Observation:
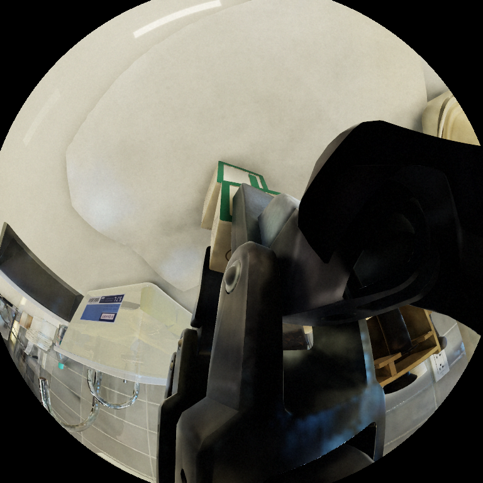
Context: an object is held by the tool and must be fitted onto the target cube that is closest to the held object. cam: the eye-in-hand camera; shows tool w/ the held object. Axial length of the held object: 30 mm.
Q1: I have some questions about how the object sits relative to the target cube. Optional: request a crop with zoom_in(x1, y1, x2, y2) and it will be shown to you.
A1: zoom_in(140, 90, 320, 270)
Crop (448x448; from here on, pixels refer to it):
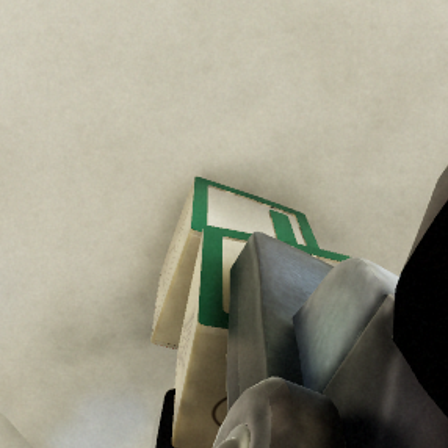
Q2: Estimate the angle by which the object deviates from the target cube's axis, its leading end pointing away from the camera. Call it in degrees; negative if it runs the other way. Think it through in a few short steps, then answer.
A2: If it were straight, the object would be seen about 37° from end-on
It's seen about 35° from end-on
Its back end leans 37 - 35 = 2° toward the camera, so its leading end points away from the camera
Answer: 2
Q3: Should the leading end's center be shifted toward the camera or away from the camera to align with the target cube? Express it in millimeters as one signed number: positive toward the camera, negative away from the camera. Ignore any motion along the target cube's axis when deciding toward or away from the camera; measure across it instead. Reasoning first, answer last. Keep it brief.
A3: Leading end at [262, 304], target cube at [236, 309]
Gap along the axis ≈ 2.8 mm
Pushed straight on, it lands at [260, 296]
Its miss has a component of 9.8 px toward the camera
Scale that way ≈ 3.85 px/mm
Offset = 9.8 / 3.85 = 2.5 mm
Answer: -2.5
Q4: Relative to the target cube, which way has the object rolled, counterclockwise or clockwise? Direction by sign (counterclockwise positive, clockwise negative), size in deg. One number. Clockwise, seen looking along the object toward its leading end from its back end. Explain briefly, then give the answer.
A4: Across its leading end, its midline runs from [189, 291] to [329, 317]
Matched to the target cube, that would run from [192, 283] to [325, 324]
So it's rolled about 8° counterclockwise
Answer: 8
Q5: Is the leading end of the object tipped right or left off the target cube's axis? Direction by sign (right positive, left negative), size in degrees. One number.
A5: 1
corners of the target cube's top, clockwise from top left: [190, 228], [331, 274], [270, 372], [149, 343]
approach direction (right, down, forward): [-0.09, -0.72, 0.69]
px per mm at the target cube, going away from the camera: 3.8
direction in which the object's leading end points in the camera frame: [-0.06, -0.70, 0.72]
